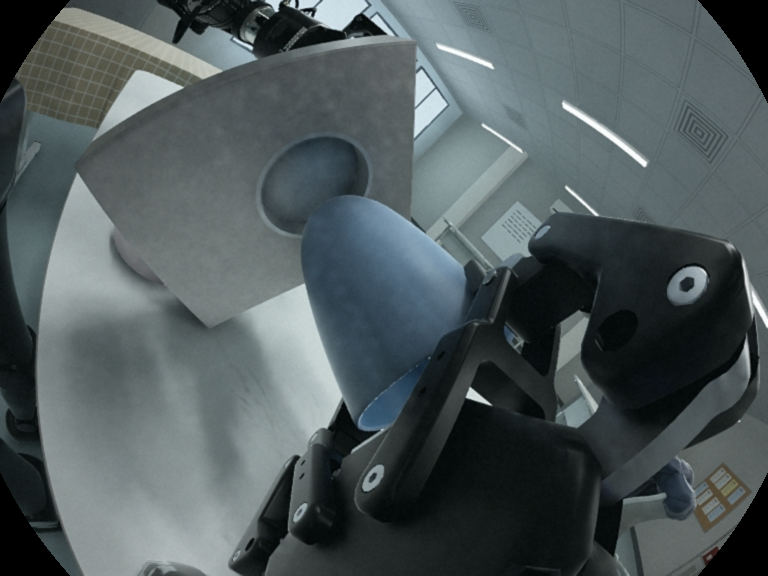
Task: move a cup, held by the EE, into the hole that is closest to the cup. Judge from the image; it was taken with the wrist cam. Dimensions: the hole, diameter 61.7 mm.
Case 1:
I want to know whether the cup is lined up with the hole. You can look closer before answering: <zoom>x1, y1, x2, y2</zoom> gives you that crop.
<zoom>100, 30, 520, 450</zoom>
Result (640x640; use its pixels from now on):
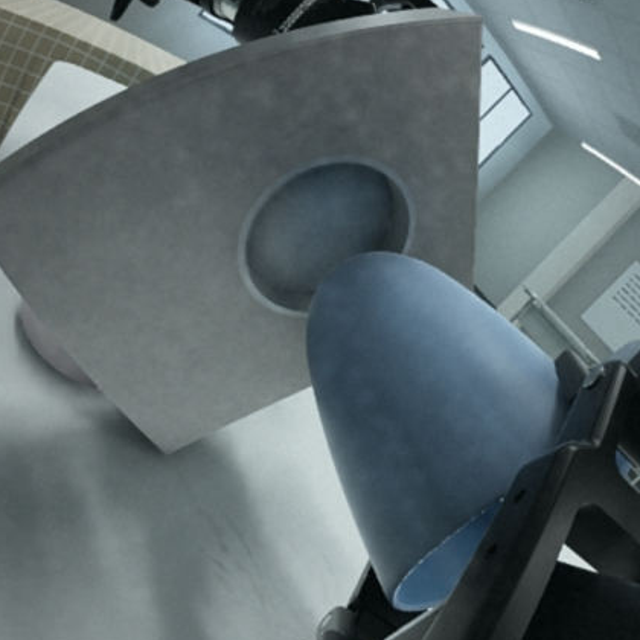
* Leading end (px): [365, 302]
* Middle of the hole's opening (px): [331, 243]
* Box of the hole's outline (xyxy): [245, 162, 409, 311]
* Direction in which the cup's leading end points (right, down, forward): [-0.46, -0.68, 0.57]
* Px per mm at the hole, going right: 2.8
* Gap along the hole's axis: 3.2 mm
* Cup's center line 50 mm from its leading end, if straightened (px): [424, 393]
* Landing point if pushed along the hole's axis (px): [362, 298]
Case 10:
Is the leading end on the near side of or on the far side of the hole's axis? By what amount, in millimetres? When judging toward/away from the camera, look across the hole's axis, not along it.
Far side, 32.1 mm
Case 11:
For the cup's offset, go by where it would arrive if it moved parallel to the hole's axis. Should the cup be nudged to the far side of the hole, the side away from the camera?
No
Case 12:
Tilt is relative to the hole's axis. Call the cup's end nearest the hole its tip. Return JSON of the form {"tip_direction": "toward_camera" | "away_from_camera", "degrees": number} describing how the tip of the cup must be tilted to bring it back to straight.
{"tip_direction": "toward_camera", "degrees": 5}
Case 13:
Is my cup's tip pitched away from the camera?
Yes.
